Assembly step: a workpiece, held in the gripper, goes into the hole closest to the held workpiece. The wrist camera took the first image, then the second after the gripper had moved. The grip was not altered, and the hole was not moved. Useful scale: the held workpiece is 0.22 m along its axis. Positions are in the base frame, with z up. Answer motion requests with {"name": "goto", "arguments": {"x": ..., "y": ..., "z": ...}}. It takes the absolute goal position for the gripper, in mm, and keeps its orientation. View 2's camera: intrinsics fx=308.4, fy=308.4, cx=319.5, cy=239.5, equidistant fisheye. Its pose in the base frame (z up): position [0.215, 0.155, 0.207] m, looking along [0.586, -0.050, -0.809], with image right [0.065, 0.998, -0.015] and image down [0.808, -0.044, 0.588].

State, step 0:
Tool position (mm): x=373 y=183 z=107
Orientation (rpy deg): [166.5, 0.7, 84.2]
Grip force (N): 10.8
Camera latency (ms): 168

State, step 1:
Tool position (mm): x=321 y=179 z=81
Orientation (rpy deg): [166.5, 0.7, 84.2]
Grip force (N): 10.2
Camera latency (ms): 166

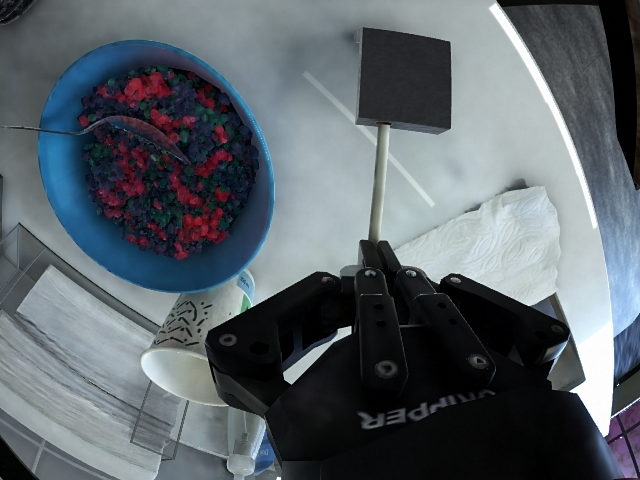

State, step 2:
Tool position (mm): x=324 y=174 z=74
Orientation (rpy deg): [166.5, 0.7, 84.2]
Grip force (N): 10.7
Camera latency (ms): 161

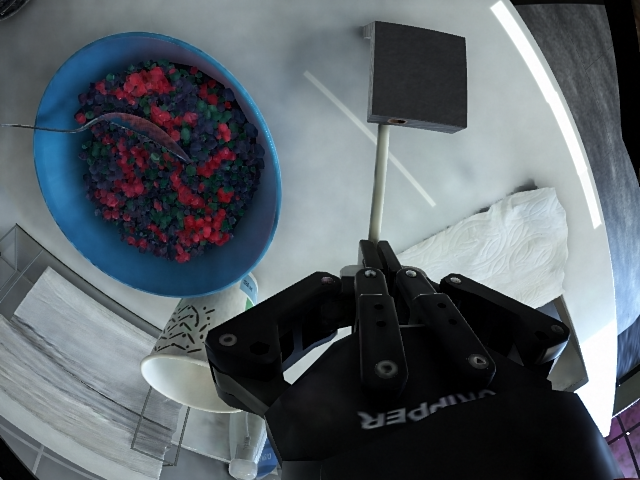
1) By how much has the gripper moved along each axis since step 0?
x=-49 y=-9 z=-33
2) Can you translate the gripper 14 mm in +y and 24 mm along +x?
{"name": "goto", "arguments": {"x": 348, "y": 188, "z": 74}}
